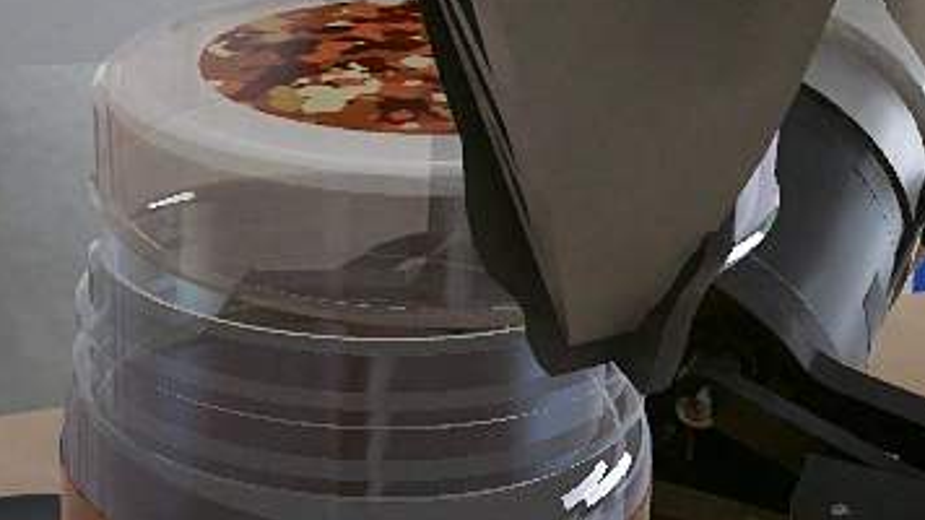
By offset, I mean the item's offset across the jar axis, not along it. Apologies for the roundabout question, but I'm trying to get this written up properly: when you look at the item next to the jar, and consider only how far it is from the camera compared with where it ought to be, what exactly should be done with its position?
Move it farther from the camera
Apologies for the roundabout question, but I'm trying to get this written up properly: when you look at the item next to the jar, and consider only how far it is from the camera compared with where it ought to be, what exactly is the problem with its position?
It's too close to the camera
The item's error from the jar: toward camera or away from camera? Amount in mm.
Toward camera, 9 mm.
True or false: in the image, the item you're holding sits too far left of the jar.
False
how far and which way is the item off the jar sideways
6 mm right
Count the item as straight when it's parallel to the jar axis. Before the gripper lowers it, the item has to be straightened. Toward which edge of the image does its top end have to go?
Right
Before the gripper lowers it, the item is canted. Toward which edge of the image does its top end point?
Left
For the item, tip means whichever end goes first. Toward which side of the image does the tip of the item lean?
Right
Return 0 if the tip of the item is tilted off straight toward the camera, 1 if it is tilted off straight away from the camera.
1
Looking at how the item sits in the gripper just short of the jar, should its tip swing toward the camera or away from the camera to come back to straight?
Its tip should swing 6° toward the camera.
